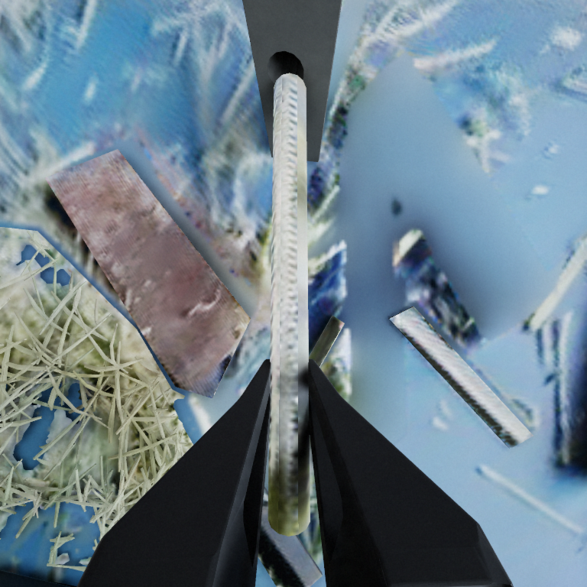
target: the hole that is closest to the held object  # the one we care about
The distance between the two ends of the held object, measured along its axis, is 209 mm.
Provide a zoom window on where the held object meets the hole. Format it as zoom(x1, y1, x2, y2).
zoom(160, 0, 400, 240)
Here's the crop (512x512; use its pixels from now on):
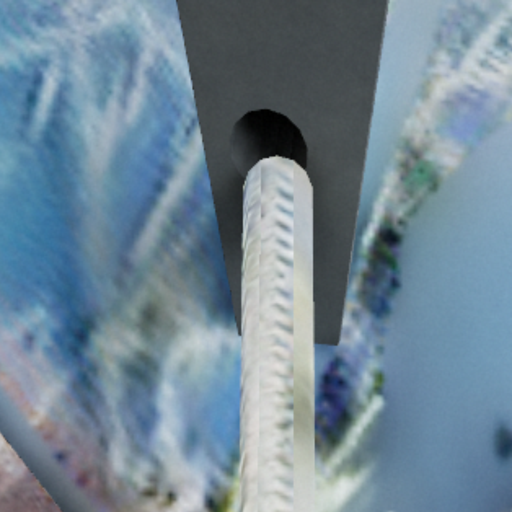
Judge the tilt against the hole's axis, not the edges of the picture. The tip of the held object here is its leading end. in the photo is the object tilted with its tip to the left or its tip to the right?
left
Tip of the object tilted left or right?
Left
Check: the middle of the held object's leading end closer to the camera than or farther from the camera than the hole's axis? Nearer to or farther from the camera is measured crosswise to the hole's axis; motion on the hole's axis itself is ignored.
farther
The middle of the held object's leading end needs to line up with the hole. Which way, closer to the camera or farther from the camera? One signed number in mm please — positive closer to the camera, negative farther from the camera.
7.5
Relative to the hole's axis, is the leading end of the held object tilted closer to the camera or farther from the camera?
farther
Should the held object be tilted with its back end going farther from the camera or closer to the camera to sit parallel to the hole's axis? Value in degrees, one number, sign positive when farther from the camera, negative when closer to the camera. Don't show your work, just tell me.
7
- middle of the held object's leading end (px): [278, 194]
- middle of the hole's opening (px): [268, 153]
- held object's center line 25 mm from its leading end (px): [277, 279]
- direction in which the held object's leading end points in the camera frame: [0.00, -0.99, 0.14]
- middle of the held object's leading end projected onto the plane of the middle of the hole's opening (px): [279, 185]
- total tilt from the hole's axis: 9 deg
